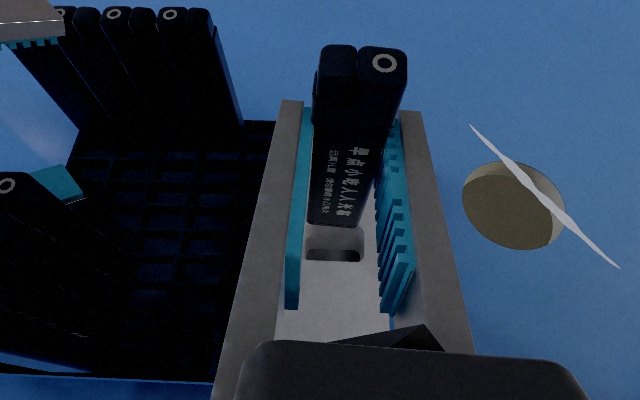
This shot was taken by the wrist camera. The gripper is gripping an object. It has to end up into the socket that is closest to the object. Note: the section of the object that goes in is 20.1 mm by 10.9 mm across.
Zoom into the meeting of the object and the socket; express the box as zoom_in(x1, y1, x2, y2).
zoom_in(150, 70, 430, 350)
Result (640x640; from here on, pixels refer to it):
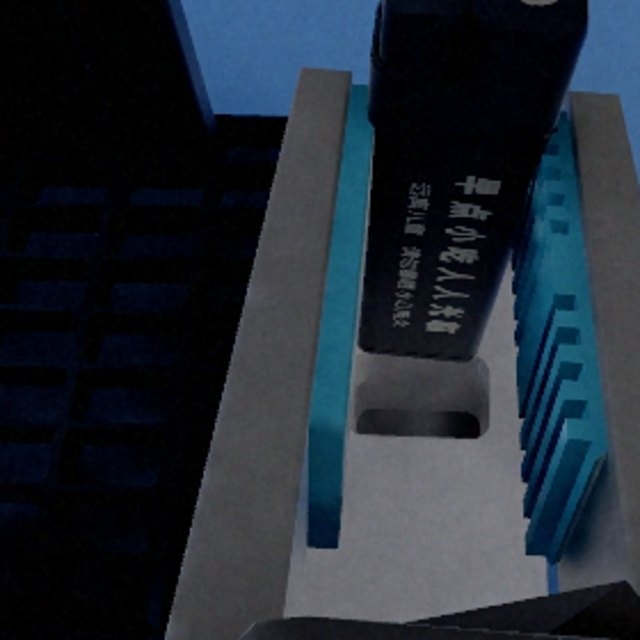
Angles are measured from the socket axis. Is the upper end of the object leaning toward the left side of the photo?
No
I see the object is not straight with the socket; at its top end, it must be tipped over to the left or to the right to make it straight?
It must be tipped to the left.
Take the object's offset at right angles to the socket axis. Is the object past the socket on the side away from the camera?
Yes
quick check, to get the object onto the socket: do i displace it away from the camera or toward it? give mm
toward the camera, 6.7 mm
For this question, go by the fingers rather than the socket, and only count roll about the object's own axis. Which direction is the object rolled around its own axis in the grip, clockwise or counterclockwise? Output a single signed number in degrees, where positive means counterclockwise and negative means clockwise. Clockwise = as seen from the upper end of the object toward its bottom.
-1
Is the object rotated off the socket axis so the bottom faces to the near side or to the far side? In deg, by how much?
1 degree to the far side
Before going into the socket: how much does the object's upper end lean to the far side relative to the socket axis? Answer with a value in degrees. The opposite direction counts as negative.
-1
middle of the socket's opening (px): [418, 394]
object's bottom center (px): [417, 330]
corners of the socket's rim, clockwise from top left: [350, 351], [490, 356], [490, 439], [343, 434]
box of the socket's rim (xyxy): [343, 351, 490, 439]
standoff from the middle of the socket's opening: 11.6 mm
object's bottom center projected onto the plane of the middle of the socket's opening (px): [417, 359]
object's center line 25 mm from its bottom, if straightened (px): [418, 252]
